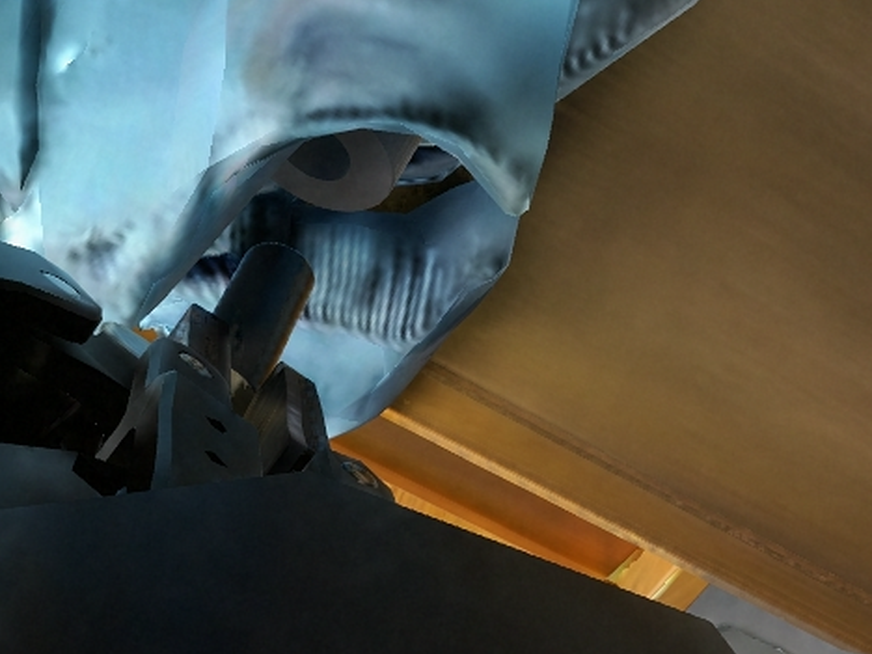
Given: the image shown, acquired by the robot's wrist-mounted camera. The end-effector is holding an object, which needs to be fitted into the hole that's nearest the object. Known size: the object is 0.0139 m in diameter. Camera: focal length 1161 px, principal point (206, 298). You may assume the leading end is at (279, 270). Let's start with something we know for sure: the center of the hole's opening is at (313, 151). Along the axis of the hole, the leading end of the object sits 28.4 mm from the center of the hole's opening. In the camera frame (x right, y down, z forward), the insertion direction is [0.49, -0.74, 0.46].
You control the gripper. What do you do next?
Swing the object's rear end 2.9° left and 15.0° away from the camera, pivoting on its leading end. Shift the object 7 mm left and 3 mm away from the camera. Then slide it straight in.
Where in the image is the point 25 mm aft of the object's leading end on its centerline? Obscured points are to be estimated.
(231, 363)
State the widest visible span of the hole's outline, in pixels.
81 px
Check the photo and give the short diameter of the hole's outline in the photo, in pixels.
48 px
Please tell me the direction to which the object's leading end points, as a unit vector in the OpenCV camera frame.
[0.37, -0.64, 0.67]
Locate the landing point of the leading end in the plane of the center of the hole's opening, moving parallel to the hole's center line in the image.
(347, 162)
